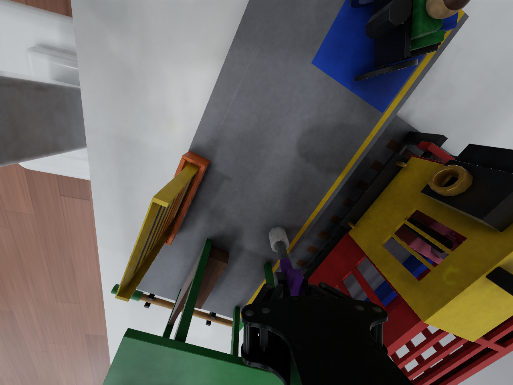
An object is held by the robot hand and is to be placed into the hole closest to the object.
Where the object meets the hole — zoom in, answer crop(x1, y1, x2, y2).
crop(230, 210, 330, 310)
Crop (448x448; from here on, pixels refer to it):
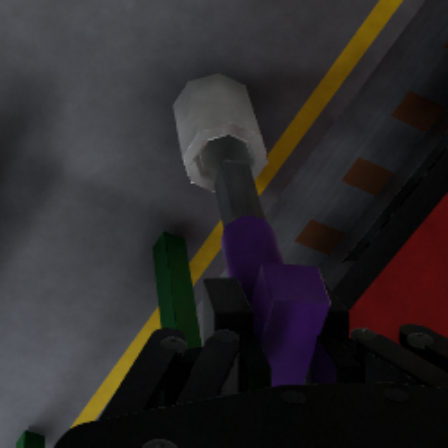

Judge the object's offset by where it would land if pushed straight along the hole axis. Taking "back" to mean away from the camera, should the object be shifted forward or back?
back

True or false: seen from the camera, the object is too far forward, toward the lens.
True
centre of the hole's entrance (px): x=225, y=159
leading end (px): x=229, y=168
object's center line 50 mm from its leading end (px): x=270, y=327
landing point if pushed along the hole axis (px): x=225, y=151
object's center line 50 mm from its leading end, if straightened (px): x=269, y=325
